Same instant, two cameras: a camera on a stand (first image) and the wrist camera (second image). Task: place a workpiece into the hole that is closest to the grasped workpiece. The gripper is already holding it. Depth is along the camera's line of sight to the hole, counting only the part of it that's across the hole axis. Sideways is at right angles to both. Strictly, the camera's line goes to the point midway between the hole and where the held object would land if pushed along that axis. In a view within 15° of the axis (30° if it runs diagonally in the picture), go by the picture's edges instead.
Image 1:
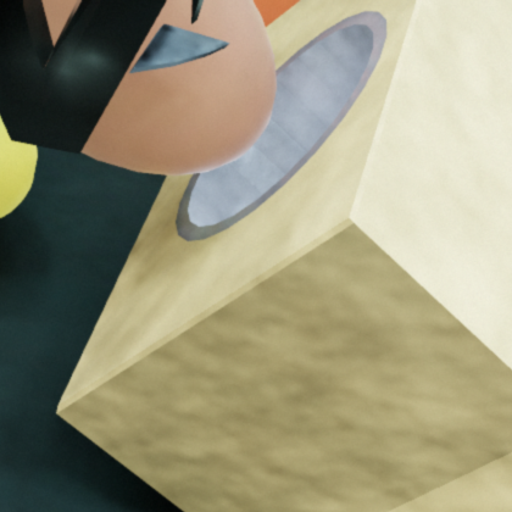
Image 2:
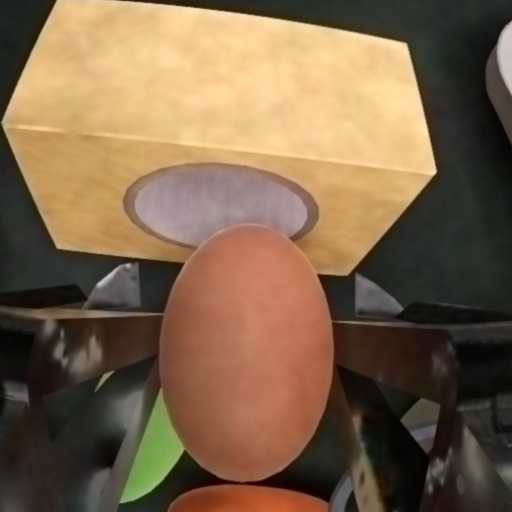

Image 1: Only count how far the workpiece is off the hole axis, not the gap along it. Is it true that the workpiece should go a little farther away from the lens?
Yes
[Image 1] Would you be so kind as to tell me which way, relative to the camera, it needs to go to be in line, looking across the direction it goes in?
Away from the camera
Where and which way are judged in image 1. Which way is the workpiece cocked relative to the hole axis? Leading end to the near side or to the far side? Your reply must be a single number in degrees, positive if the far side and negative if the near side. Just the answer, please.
-2
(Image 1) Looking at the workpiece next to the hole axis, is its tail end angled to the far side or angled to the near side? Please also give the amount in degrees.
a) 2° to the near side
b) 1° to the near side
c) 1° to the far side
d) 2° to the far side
d
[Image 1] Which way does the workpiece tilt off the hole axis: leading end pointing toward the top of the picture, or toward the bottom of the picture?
up
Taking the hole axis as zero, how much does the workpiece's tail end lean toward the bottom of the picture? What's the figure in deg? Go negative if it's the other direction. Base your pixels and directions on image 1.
4
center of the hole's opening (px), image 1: [278, 123]
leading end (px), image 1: [256, 139]
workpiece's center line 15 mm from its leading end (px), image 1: [180, 78]
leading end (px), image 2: [251, 227]
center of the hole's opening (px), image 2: [220, 215]
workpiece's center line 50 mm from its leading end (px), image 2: [245, 431]
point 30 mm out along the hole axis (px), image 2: [213, 330]
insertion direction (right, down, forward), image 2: [0.00, -0.86, 0.51]
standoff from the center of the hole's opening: 2.8 mm
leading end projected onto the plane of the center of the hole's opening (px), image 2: [252, 217]
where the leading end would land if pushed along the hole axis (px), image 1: [269, 151]
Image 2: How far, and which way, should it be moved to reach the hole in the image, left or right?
8.1 mm left
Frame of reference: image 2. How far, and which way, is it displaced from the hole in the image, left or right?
8.1 mm right
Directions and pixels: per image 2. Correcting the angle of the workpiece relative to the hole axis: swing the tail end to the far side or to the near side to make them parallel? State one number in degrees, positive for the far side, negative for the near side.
-5
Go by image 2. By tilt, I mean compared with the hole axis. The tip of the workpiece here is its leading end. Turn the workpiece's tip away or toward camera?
away
